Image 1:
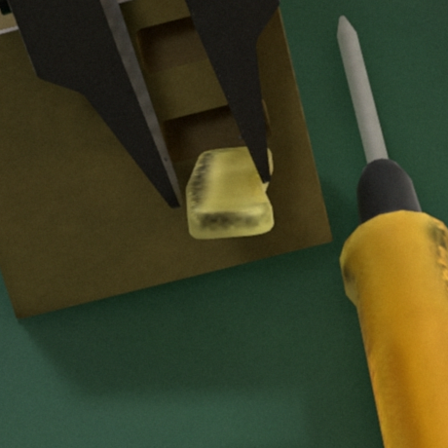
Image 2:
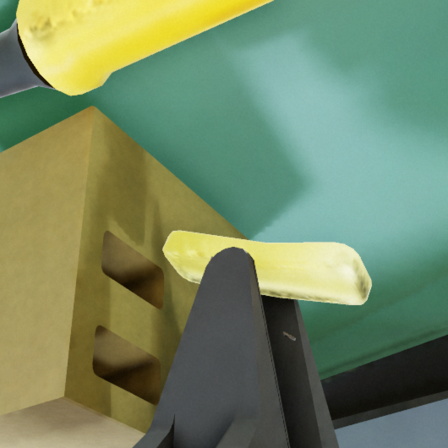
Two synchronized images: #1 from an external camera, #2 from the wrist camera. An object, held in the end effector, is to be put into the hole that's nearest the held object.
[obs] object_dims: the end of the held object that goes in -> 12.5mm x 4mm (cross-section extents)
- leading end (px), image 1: (235, 158)
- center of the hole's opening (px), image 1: (216, 130)
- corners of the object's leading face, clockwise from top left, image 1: (201, 149), (266, 143), (269, 167), (204, 173)
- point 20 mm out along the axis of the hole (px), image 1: (235, 204)
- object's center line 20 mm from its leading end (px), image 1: (228, 195)
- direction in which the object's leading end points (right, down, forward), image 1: [0.15, -0.28, 0.95]
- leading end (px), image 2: (174, 256)
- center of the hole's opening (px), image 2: (134, 271)
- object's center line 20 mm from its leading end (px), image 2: (275, 268)
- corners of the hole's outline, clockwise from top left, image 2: (104, 227), (164, 270), (162, 312), (100, 271)
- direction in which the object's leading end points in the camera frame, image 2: [-0.83, -0.11, 0.54]
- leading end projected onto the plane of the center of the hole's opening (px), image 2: (127, 273)
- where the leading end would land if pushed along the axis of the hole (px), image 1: (225, 120)
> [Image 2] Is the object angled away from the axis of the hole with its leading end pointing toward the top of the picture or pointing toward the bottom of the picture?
up
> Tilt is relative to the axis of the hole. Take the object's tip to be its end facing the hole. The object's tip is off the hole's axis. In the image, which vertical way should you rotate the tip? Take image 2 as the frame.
Down
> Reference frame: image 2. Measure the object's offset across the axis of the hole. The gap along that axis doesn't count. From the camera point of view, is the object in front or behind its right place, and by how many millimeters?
In front, 2.4 mm
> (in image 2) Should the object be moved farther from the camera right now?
Yes
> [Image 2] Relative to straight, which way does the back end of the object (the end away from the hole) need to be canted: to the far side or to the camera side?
Far side
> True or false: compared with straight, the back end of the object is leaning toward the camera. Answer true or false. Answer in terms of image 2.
true
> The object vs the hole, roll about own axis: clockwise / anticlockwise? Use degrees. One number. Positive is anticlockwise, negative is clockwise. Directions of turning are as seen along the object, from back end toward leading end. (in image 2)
-5.6
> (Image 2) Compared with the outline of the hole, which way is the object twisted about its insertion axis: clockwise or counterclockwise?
It's twisted clockwise.
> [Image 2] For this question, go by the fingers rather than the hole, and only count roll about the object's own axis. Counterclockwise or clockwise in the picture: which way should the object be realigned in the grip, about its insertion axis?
counterclockwise
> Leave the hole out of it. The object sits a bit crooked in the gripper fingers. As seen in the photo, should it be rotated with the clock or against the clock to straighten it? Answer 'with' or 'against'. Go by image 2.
against
